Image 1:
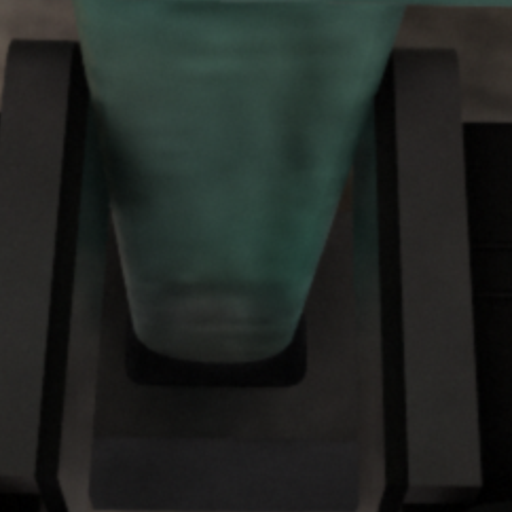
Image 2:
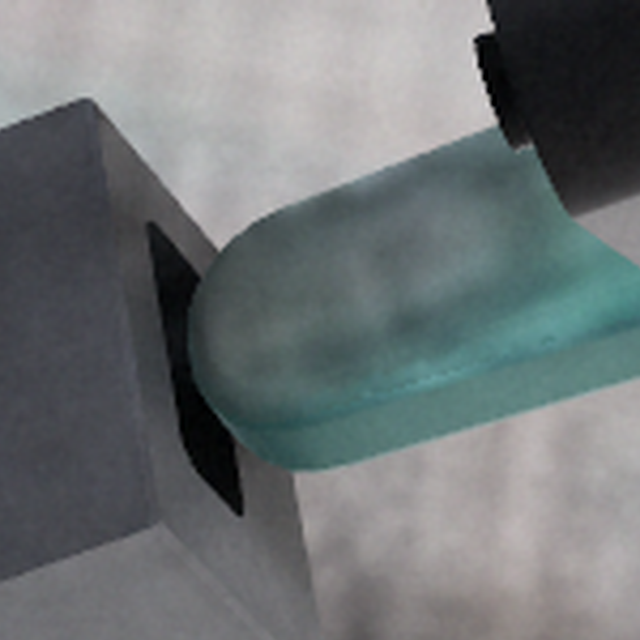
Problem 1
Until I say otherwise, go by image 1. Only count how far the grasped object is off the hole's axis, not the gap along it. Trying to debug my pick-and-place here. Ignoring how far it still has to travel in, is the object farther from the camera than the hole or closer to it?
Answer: Farther
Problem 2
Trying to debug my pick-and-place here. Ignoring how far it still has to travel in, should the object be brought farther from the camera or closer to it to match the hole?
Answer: Closer
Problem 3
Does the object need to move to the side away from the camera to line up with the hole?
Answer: No
